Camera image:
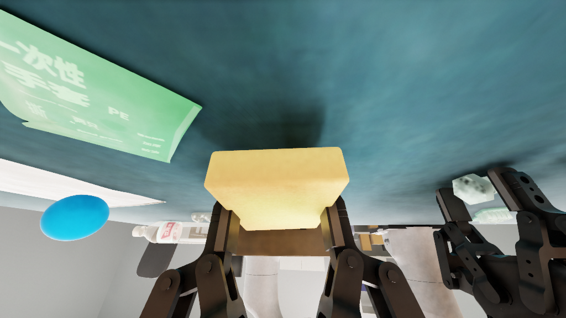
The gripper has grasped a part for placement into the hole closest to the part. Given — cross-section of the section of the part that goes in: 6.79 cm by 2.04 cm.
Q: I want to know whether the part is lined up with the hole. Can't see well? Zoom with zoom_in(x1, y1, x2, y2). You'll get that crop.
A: zoom_in(220, 130, 350, 260)
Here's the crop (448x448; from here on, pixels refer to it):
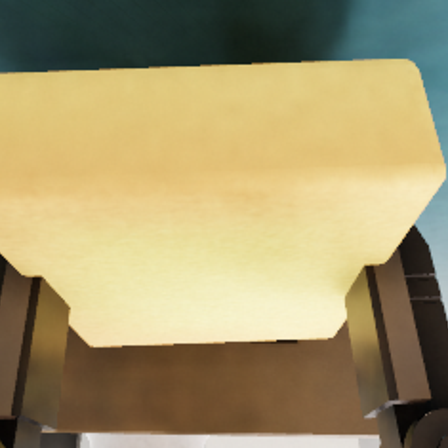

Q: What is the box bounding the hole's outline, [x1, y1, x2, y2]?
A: [83, 263, 307, 343]

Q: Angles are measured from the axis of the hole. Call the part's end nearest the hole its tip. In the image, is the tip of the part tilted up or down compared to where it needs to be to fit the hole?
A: down

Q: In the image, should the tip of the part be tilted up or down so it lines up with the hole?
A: up

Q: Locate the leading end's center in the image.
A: (210, 305)

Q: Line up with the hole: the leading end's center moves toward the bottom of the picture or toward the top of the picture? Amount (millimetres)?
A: up, 6 mm

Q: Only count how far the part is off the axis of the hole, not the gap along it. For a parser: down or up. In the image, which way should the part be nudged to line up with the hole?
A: up

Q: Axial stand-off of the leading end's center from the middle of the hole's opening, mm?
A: Hard to tell when looking along the axis: about 11 to 33 mm. A side view would settle it.

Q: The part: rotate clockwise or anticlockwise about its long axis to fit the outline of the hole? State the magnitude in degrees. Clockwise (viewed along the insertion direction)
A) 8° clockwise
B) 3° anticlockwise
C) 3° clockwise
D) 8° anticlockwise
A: C

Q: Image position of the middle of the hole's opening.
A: (195, 301)

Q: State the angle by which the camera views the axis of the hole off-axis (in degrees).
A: 10°

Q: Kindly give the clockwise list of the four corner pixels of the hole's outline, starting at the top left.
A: (92, 263), (303, 265), (307, 343), (83, 340)

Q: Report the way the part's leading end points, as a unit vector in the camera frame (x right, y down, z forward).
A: [0.03, 0.55, 0.83]

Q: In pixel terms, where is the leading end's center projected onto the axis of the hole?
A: (189, 284)

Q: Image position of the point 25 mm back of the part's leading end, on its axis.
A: (206, 279)

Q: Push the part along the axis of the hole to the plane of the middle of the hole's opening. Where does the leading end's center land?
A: (214, 319)
